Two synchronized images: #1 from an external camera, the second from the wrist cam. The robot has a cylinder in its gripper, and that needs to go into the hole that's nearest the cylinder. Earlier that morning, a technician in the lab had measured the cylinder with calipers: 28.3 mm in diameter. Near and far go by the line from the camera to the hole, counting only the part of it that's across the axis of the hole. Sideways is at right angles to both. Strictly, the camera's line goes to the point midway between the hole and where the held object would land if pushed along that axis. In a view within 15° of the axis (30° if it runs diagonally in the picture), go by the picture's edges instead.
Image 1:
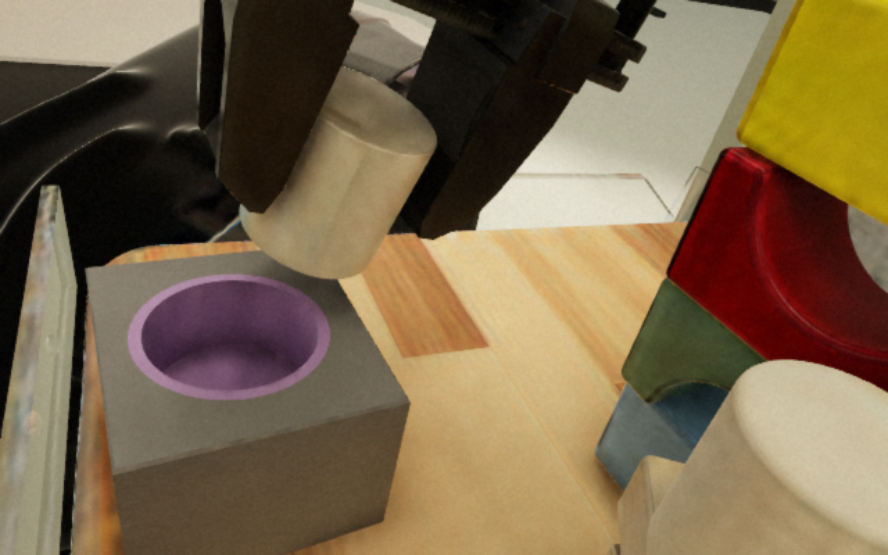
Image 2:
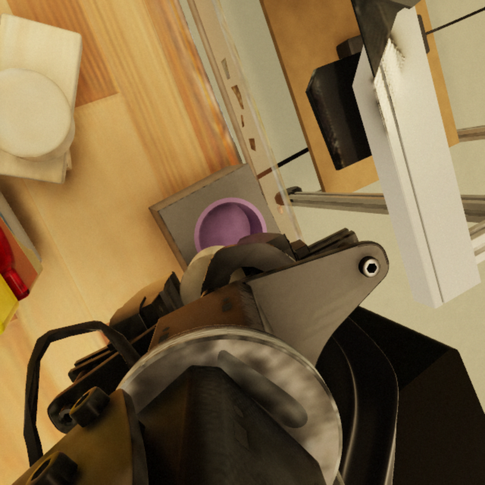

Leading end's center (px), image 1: (308, 231)
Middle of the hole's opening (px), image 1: (233, 329)
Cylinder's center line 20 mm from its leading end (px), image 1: (346, 152)
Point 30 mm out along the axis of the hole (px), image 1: (234, 193)
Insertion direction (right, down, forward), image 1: [-0.19, 0.81, 0.56]
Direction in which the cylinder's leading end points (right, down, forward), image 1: [-0.47, 0.71, 0.52]
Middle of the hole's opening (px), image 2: (231, 235)
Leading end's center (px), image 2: (218, 276)
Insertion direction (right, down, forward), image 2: [-0.32, -0.12, 0.94]
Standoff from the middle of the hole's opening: 14 mm
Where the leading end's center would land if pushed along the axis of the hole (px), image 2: (210, 270)
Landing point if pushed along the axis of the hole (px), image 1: (303, 287)

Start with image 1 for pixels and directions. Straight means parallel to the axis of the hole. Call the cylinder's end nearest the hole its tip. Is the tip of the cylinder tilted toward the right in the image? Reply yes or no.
no

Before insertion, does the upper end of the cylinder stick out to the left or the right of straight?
right

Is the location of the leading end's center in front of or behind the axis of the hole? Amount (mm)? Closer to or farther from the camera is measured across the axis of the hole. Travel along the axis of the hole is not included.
15 mm behind

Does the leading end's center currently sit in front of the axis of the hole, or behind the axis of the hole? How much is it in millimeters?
15 mm behind

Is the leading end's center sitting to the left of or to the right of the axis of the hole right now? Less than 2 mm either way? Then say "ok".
Right

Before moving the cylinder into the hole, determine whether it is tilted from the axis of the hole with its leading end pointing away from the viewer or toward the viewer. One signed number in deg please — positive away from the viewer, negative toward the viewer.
+5

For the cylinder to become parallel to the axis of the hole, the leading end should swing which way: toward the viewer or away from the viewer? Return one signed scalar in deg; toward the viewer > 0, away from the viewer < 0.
+5

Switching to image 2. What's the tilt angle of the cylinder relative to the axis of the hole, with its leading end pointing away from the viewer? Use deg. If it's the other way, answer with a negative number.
+16

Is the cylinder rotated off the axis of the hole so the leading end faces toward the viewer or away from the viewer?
Away
